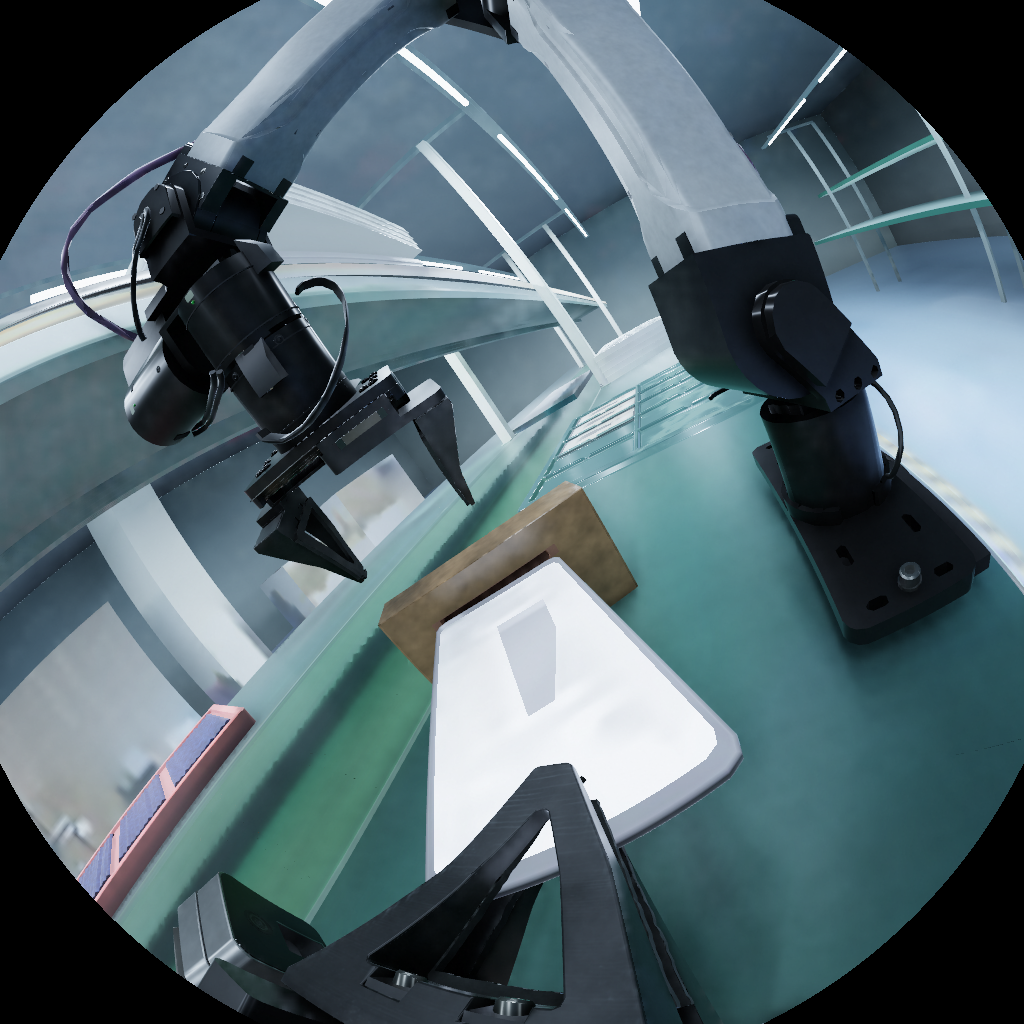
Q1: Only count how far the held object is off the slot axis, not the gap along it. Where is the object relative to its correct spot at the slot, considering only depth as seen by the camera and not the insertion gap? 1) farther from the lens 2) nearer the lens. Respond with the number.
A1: 2

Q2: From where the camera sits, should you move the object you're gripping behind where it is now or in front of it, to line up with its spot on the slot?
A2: Behind

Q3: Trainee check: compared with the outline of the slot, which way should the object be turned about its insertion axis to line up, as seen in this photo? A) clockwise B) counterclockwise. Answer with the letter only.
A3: B

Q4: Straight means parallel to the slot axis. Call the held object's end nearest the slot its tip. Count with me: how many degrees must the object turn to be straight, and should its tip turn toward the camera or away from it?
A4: 3 degrees, toward the camera.

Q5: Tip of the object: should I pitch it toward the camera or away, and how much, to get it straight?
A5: Toward, 3°

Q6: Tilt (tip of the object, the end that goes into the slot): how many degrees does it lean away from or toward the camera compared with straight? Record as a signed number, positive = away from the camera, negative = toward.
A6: 3°
